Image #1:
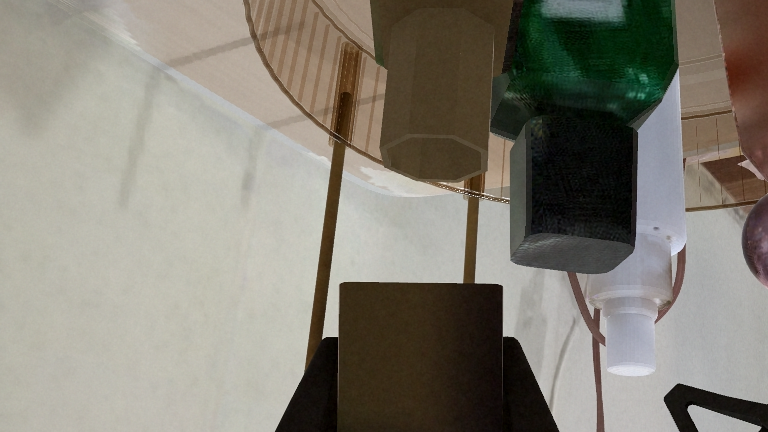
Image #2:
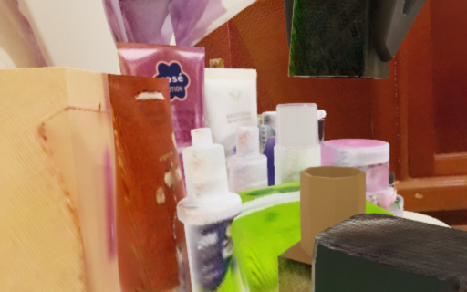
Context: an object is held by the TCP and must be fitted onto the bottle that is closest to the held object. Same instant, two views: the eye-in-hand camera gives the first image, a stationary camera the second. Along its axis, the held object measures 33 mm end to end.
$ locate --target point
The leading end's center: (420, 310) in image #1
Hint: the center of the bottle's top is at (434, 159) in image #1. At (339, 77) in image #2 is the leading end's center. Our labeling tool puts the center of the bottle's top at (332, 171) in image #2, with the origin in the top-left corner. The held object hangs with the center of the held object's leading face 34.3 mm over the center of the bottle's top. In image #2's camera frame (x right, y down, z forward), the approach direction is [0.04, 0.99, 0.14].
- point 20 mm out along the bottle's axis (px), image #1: (427, 250)
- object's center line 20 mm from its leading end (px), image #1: (419, 421)
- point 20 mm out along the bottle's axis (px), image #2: (332, 117)
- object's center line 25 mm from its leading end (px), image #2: (344, 6)
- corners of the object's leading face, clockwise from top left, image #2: (285, 75), (362, 76), (390, 79), (322, 78)
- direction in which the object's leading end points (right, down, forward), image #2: [-0.03, 0.99, 0.16]
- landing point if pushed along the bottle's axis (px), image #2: (339, 168)
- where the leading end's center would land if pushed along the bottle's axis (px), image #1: (433, 143)

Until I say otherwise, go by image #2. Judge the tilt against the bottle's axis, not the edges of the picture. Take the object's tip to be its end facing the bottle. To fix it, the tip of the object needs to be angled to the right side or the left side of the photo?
It needs to be angled to the right side.

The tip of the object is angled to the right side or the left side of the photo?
It is angled to the left side.

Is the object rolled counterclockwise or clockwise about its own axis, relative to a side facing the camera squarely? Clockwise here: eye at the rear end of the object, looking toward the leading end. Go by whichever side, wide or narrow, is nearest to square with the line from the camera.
clockwise

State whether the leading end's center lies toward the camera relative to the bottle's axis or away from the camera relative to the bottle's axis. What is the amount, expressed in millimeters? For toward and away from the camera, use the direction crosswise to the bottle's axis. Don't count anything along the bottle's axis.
away, 6.9 mm

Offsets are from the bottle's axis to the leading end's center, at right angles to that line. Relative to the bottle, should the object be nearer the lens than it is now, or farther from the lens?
Nearer

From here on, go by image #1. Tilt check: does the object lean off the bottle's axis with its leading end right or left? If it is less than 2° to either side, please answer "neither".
left

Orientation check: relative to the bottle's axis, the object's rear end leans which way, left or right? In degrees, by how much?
right, 4°

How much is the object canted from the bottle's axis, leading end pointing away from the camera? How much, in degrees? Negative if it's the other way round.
1
